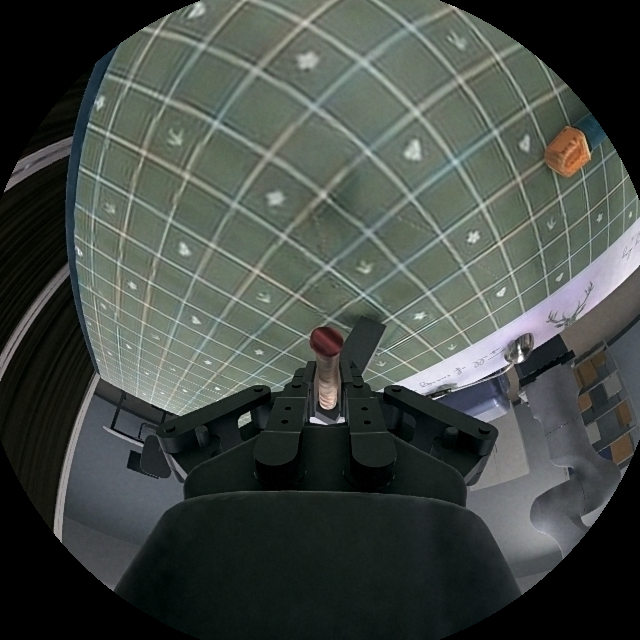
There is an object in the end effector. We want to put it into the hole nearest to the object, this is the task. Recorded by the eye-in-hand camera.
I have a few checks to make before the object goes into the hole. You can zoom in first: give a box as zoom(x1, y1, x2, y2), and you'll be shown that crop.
zoom(290, 350, 390, 450)
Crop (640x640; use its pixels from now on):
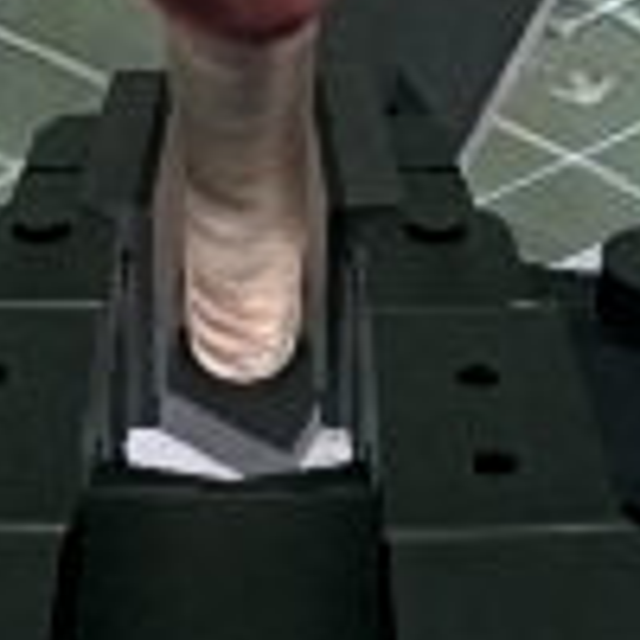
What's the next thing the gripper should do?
Swing the object's rear end 3° toward the camera, pivoting on its leading end. Shift the object 5.4 mm away from the camera. Then push it straight in.
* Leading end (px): (243, 335)
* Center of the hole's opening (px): (242, 321)
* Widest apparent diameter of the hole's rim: 137 px
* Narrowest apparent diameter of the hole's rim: 124 px
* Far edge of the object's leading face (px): (245, 287)
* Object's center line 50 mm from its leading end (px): (242, 130)
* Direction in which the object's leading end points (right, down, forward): [0.03, 0.70, 0.71]
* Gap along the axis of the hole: 8.4 mm
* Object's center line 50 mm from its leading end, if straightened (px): (252, 150)
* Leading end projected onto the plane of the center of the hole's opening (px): (242, 358)
